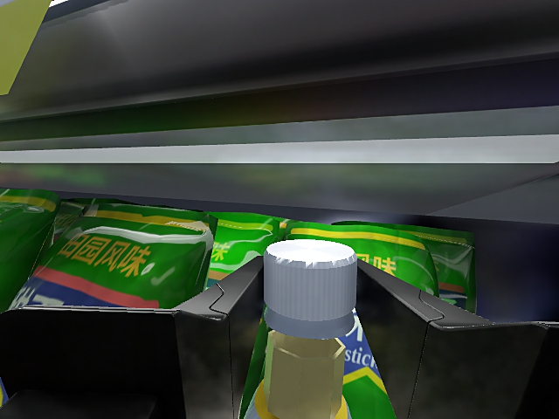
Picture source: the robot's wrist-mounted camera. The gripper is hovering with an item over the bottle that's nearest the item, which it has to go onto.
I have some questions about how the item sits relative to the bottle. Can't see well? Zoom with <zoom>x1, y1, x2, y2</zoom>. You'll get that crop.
<zoom>220, 210, 390, 380</zoom>
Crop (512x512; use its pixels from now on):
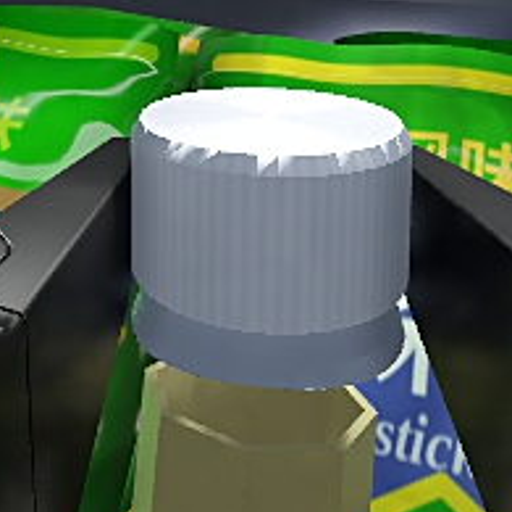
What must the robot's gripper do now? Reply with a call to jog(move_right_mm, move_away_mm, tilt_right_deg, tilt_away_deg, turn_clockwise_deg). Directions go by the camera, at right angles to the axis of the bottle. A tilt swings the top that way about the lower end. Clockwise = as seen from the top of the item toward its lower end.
jog(-0.2, -0.4, 4, 9, 0)
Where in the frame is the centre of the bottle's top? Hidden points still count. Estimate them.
[257, 390]
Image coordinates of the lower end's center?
[266, 306]
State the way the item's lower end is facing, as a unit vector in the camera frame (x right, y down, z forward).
[0.00, 1.00, 0.09]
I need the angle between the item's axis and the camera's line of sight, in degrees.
62 deg
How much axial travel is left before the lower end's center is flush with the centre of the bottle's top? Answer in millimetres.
11 mm
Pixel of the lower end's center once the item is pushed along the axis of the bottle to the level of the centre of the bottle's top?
[258, 389]
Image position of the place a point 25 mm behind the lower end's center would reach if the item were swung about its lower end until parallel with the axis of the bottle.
[281, 121]
